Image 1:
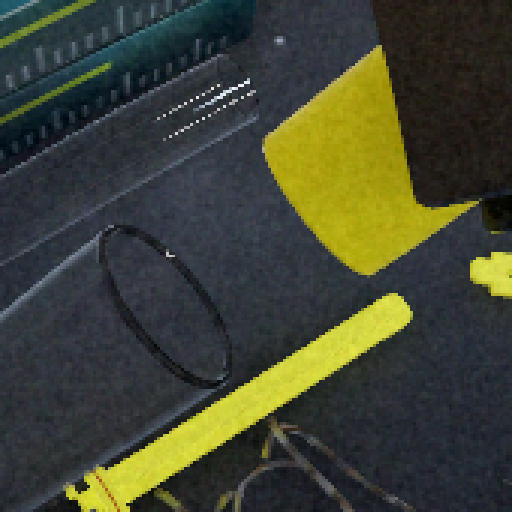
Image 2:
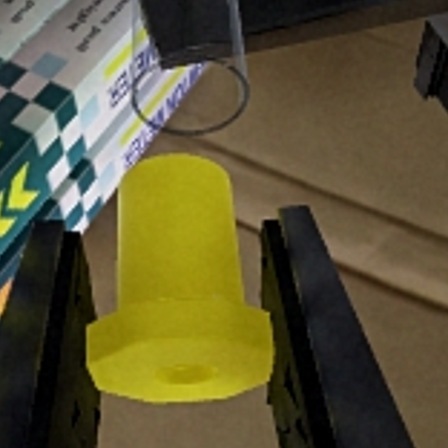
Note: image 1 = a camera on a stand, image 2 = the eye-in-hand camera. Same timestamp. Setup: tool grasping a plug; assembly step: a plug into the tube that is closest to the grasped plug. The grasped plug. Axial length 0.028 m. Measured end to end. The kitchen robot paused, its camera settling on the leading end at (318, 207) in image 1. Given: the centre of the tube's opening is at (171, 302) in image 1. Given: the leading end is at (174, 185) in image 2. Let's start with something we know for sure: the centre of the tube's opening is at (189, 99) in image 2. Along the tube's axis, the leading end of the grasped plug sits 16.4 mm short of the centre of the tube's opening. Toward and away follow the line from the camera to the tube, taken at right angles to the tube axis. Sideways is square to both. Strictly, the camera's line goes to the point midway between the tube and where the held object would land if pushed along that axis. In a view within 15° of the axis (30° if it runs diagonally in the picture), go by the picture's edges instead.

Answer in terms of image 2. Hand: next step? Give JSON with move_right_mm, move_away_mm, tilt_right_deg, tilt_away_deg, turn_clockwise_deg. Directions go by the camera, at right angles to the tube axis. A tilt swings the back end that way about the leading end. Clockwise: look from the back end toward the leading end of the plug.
{"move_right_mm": 2.9, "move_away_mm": 0.0, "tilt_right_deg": -1, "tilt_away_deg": -1, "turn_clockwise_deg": 0}
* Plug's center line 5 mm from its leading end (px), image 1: (360, 175)
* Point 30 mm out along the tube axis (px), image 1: (431, 116)
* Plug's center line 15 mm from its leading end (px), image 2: (179, 279)
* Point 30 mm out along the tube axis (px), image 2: (199, 267)
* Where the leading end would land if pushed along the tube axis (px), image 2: (171, 100)
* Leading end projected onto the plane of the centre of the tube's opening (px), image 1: (184, 302)
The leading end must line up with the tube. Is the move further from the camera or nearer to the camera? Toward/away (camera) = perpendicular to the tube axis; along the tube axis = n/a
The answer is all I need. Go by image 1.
Nearer
